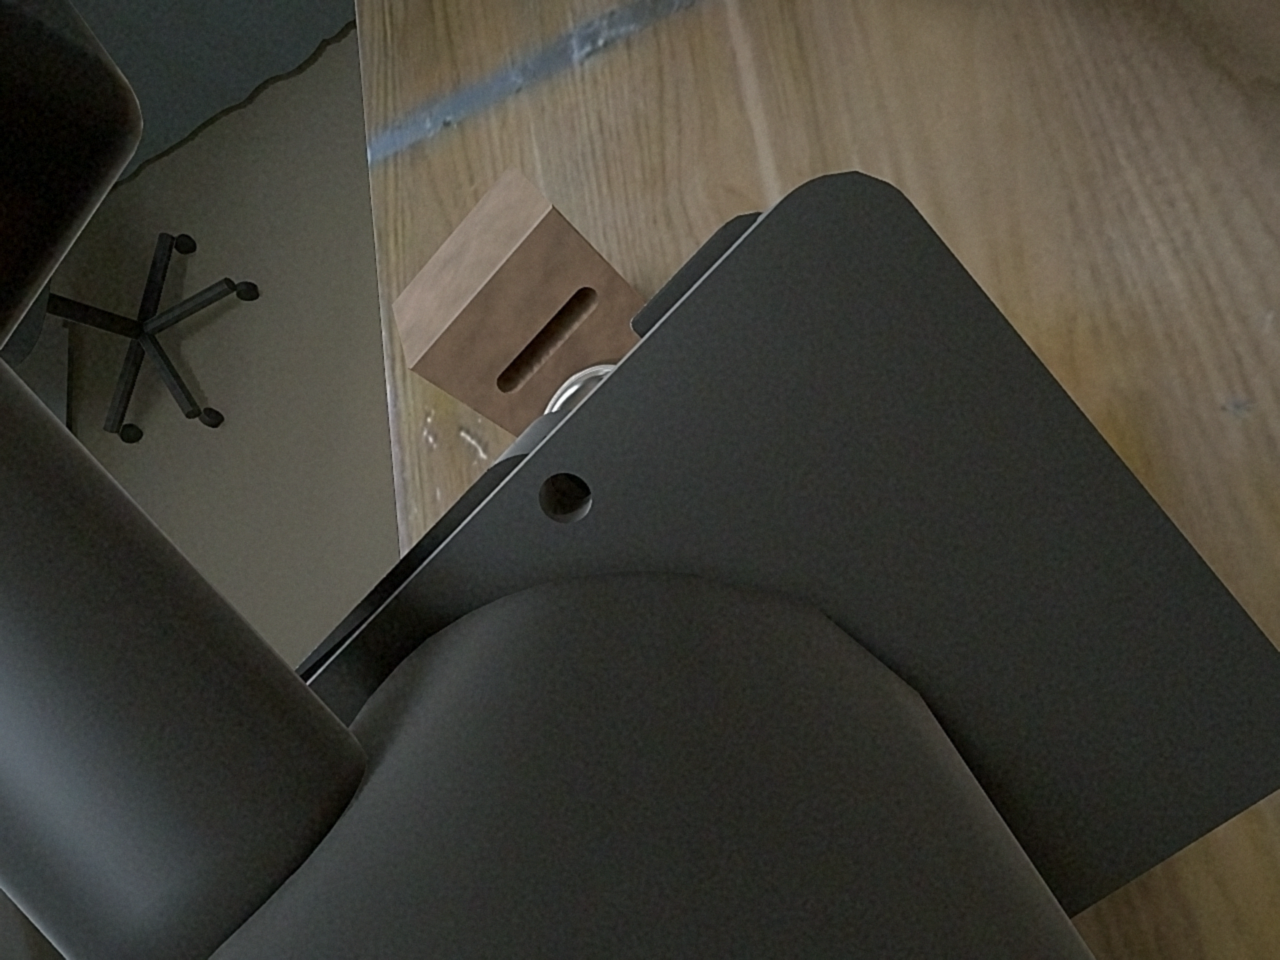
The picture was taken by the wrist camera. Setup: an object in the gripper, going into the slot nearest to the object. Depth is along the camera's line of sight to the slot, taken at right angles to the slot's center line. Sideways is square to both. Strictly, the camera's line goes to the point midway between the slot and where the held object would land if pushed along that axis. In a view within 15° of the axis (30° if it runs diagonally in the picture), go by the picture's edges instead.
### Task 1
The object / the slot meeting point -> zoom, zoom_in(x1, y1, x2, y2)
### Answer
zoom_in(430, 230, 670, 470)
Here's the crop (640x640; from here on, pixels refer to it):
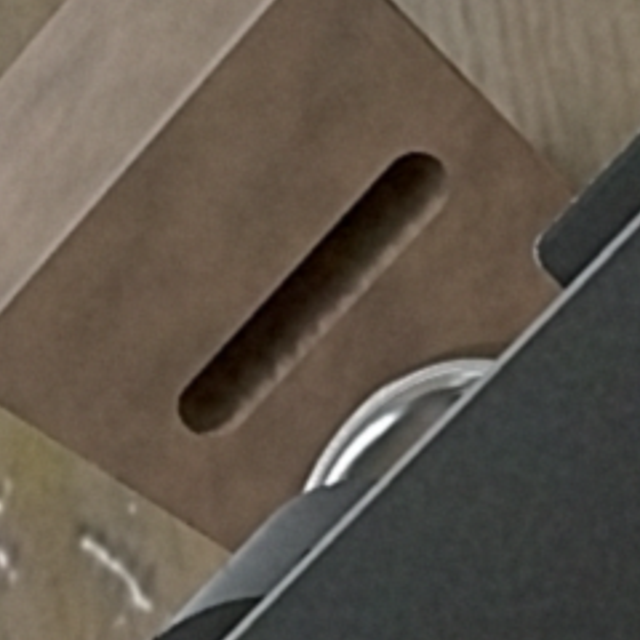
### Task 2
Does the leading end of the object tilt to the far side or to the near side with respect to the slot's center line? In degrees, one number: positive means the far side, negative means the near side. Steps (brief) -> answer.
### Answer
If it were straight, the object would be seen about 34° from end-on
It's seen about 43° from end-on
Its tail end leans 43 - 34 = 9° to the far side, so its leading end points to the near side
Final answer: -9
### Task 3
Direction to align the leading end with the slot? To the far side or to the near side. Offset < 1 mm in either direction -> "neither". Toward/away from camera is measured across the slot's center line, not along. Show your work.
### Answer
Leading end at (371, 411), slot at (312, 298)
Gap along the axis ≈ 19.3 mm
Pushed straight in, it lands at (321, 331)
Its miss has a component of 32.6 px to the far side
Scale that way ≈ 7.57 px/mm
Offset = 32.6 / 7.57 = 4.3 mm
Final answer: near side
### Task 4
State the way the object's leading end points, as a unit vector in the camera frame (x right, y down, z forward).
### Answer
[-0.44, -0.67, 0.60]
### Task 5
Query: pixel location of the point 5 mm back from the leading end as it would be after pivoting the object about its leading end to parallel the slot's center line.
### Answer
(386, 434)
